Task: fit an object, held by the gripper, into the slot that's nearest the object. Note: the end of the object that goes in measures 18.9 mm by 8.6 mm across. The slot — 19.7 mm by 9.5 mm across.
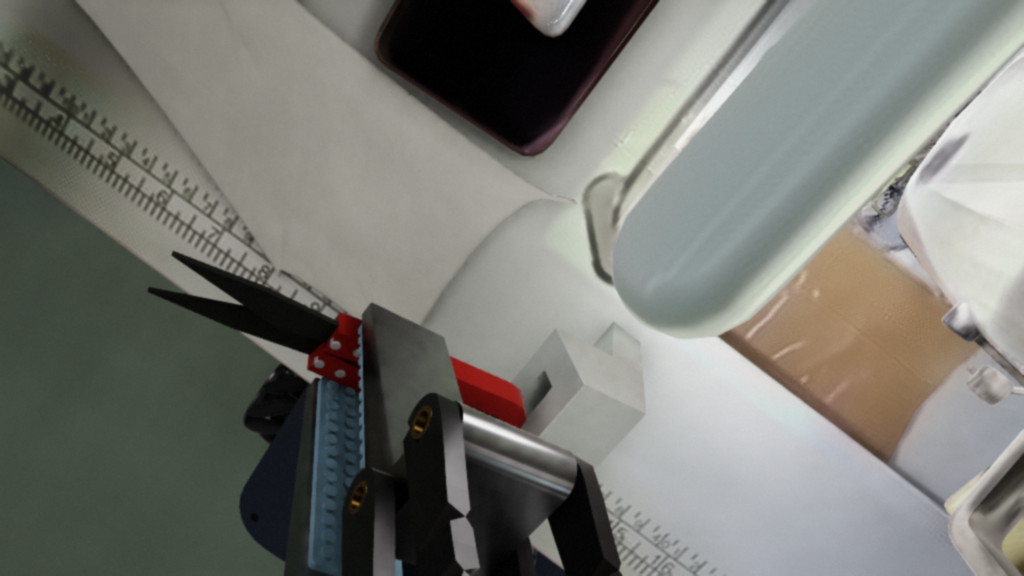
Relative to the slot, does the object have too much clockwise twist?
Yes.

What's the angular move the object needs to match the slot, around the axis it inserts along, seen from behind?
12 degrees counterclockwise

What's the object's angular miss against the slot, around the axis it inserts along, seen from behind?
12 degrees clockwise

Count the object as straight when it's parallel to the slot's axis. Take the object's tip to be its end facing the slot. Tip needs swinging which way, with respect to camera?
Toward the camera.

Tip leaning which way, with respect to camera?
Away from the camera.

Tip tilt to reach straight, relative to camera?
2° toward the camera.

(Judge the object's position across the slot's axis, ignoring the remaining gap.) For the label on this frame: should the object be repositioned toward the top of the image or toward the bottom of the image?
Top

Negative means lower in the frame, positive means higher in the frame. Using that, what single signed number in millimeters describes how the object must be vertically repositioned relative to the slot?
+6.9 mm

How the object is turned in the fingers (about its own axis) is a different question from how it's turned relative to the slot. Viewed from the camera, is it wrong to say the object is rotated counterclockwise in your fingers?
Yes

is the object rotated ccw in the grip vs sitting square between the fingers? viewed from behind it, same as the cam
no

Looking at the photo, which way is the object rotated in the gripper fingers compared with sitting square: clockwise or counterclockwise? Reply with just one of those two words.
clockwise
